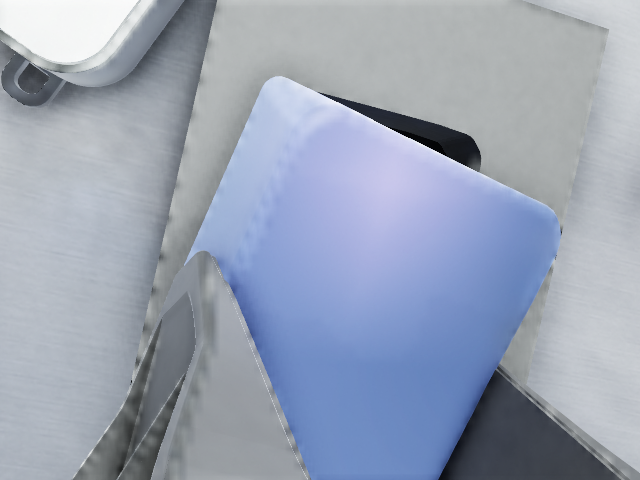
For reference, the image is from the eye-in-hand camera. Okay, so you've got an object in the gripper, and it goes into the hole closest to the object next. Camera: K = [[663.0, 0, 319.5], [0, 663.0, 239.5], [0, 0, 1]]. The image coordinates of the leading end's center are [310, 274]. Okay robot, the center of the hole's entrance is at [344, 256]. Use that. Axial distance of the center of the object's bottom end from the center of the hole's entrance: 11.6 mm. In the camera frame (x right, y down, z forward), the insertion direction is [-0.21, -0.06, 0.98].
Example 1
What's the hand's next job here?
Swing the object's rear end 8 degrees left and 14 degrees up in the image, pivoting on its leading end. Roll it 9 degrees counterclockwise, as seen from its rear end. Shift the object 11.0 mm right and 2.8 mm up in the image. Then push it straight in.
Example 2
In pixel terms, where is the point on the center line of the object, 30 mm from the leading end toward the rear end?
[363, 328]
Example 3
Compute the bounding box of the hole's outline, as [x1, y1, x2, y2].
[191, 75, 487, 423]
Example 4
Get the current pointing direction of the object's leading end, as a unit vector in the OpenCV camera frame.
[-0.34, -0.29, 0.89]
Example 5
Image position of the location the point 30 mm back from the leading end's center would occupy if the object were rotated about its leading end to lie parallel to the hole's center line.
[342, 292]
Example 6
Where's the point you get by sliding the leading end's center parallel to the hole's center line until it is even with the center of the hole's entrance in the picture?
[300, 269]
